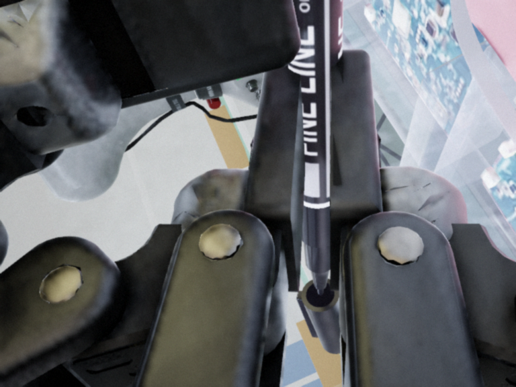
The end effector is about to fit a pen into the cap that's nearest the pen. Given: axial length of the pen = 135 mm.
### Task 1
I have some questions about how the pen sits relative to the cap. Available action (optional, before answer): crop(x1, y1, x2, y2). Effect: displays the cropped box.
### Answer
crop(260, 230, 370, 340)
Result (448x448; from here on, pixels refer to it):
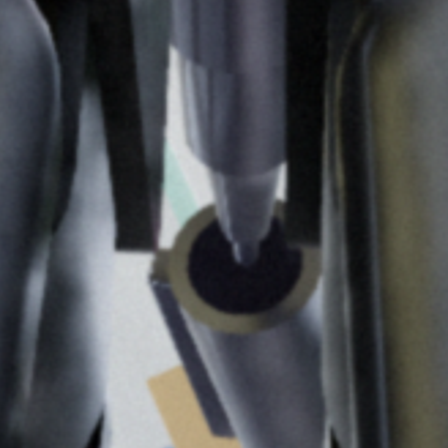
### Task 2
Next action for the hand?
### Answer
Tilt the pen's back end 9° left and 3° toward the camera, pivoting on its leading end. Shift the pen 2 mm away from the camera. Then guide it straight in.
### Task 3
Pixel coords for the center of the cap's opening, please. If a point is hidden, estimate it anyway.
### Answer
(244, 262)
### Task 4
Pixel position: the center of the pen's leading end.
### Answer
(246, 263)
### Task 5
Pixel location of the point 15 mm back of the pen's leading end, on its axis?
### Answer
(242, 129)
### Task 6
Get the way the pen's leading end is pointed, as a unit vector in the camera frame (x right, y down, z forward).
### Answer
[0.11, 0.71, 0.70]
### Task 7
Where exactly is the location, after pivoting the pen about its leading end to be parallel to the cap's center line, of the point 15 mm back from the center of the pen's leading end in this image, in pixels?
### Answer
(208, 148)
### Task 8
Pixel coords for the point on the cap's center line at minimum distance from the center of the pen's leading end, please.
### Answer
(238, 242)
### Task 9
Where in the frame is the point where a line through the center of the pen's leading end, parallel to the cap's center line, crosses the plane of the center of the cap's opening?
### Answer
(252, 282)
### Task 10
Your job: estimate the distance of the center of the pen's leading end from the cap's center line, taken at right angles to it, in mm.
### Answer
2 mm
